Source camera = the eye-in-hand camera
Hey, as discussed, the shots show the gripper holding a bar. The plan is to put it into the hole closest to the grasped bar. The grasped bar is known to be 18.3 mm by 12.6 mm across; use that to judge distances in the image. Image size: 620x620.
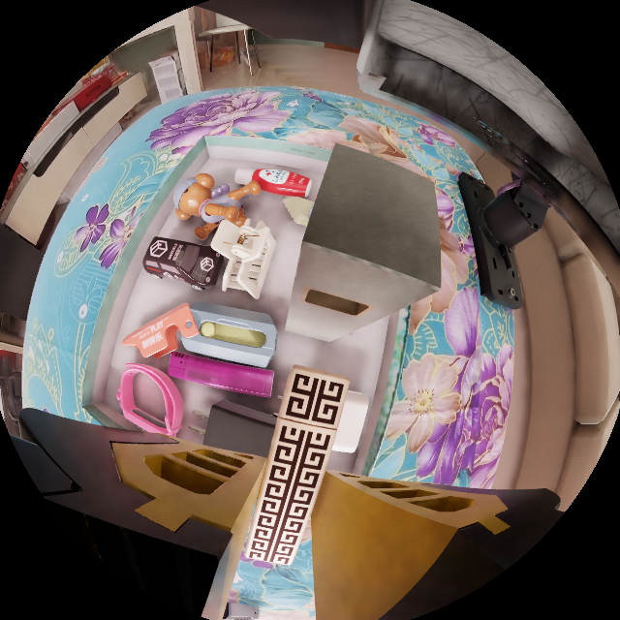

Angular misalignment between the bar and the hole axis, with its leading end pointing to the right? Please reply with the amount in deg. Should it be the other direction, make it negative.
0
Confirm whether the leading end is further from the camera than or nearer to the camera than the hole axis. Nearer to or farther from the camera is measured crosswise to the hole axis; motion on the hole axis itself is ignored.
nearer
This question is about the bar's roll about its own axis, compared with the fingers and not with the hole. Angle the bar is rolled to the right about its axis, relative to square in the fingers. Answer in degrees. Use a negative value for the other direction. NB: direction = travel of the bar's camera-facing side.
-1
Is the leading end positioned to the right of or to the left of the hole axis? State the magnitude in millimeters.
0 mm
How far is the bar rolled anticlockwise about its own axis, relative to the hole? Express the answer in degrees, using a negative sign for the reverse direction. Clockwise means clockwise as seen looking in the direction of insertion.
3
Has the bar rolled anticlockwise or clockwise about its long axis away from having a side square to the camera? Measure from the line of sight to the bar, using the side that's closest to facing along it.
clockwise
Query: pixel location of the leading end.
(320, 370)
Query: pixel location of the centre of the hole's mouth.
(335, 303)
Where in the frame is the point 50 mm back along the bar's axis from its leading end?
(284, 502)
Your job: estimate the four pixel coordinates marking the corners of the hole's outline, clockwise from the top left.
(309, 288), (370, 306), (355, 316), (304, 301)
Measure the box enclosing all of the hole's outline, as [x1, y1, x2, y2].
[304, 288, 370, 316]
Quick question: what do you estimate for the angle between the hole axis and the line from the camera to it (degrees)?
72°
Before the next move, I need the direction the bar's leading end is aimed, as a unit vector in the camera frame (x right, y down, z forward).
[0.24, -0.94, 0.25]
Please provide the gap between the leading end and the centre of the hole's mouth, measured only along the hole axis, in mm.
24 mm
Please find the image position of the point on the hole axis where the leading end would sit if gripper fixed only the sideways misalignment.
(319, 370)
